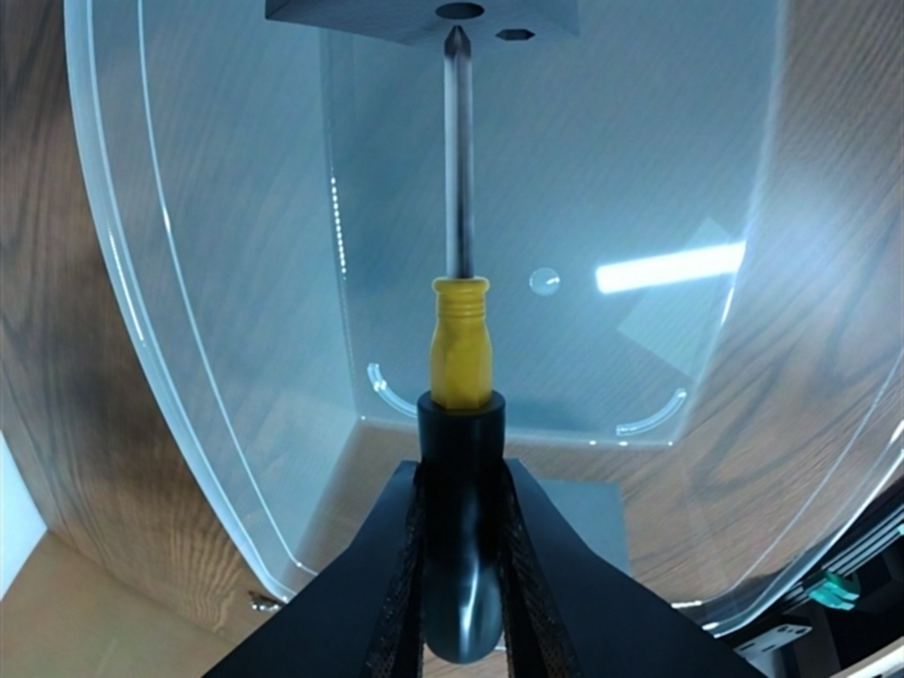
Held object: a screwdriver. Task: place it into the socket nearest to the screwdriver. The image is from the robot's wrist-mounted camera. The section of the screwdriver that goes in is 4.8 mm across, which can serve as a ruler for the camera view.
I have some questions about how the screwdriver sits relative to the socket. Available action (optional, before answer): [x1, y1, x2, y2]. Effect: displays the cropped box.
[360, 0, 570, 210]
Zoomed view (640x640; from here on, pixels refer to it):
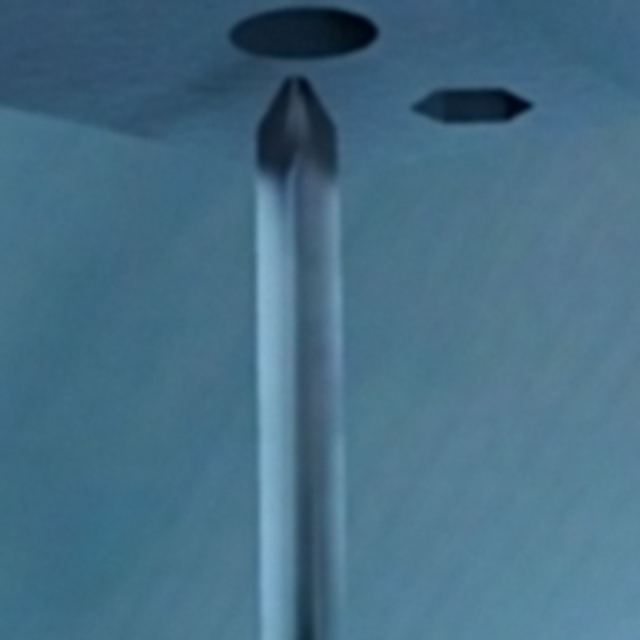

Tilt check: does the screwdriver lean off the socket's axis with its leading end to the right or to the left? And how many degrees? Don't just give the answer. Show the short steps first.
Leading end at (295, 77)
30 mm back along its center line: (303, 539)
If it were straight, that would be at (310, 542)
The difference has a component of 7.2 px to the left
At about 16.88 px/mm, that's 7.2 / 16.88 = 0.4 mm
Its tail end leans asin(0.4 / 30) = 1° that way, so its leading end points to the right
So: 1 deg right

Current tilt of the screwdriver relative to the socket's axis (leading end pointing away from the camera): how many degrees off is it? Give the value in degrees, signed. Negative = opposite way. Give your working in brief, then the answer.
If it were straight, the screwdriver would be seen about 69° from end-on
It's seen about 64° from end-on
Its tail end leans 69 - 64 = 5° nearer to the camera, so its leading end points further from the camera
So: +5

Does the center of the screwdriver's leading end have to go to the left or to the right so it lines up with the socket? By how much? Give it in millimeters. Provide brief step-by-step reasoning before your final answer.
Leading end at (295, 77), socket at (303, 34)
Gap along the axis ≈ 3.0 mm
Pushed straight in, it lands at (294, 36)
Its miss has a component of 9.4 px to the left
Scale that way ≈ 16.43 px/mm
Offset = 9.4 / 16.43 = 0.6 mm
So: 0.6 mm right

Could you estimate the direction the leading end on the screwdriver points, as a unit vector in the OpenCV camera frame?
[-0.01, -0.97, -0.23]

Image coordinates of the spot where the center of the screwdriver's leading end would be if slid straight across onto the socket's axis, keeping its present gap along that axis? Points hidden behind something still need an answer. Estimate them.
(305, 76)
